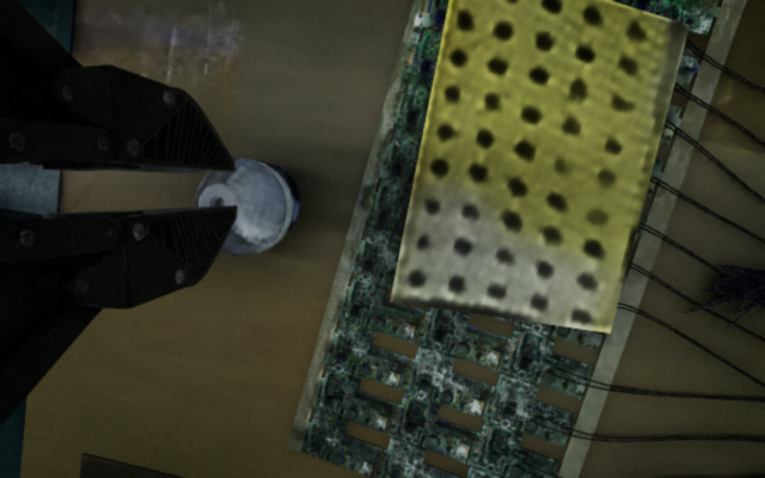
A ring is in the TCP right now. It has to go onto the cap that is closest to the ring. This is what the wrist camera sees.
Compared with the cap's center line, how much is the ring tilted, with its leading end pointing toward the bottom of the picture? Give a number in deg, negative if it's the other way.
5
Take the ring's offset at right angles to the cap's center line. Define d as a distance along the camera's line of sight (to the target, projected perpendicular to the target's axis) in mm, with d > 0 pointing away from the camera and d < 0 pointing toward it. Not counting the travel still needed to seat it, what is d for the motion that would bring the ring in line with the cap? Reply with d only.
8
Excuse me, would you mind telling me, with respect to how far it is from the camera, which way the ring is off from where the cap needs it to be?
Too near the camera
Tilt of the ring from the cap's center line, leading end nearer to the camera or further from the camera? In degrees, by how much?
further, 6°
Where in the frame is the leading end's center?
x=221, y=204
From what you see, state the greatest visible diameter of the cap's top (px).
99 px
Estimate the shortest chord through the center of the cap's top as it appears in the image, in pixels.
92 px
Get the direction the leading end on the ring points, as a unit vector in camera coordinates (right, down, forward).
[0.05, 0.03, 1.00]
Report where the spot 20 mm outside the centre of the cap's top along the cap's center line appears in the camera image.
x=218, y=207
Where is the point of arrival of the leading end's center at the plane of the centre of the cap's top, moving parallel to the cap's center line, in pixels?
x=254, y=205
